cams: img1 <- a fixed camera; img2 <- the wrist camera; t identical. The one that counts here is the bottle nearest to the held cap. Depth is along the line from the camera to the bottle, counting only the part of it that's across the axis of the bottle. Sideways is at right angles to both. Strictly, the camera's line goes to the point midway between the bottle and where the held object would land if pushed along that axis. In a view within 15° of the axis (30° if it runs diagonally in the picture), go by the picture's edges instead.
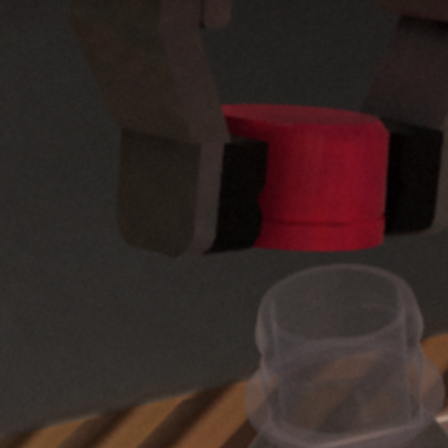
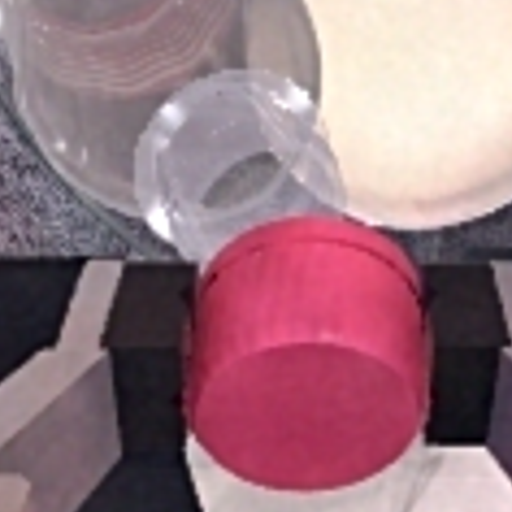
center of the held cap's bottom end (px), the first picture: (286, 234)
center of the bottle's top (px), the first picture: (336, 304)
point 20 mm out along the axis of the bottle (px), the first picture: (327, 196)
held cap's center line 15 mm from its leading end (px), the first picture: (292, 141)
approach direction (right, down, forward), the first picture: [0.10, 0.83, 0.55]
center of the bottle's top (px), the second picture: (267, 216)
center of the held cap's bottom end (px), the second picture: (309, 302)
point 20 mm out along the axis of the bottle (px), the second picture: (315, 293)
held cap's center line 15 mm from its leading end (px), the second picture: (308, 392)
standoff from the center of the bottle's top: 11.3 mm
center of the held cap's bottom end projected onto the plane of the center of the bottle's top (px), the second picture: (283, 259)
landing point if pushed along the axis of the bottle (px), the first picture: (291, 294)
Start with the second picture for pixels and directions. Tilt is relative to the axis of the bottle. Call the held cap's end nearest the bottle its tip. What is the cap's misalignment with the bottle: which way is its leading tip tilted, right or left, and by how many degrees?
Right, 23 degrees
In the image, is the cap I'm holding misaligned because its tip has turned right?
Yes
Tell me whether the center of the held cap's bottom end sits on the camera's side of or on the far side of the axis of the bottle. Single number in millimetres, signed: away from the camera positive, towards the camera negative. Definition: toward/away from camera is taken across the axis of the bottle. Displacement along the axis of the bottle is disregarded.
8.2
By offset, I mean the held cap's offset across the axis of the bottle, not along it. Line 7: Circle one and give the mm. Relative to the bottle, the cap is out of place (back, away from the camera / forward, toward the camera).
Back, away from the camera, 8.2 mm
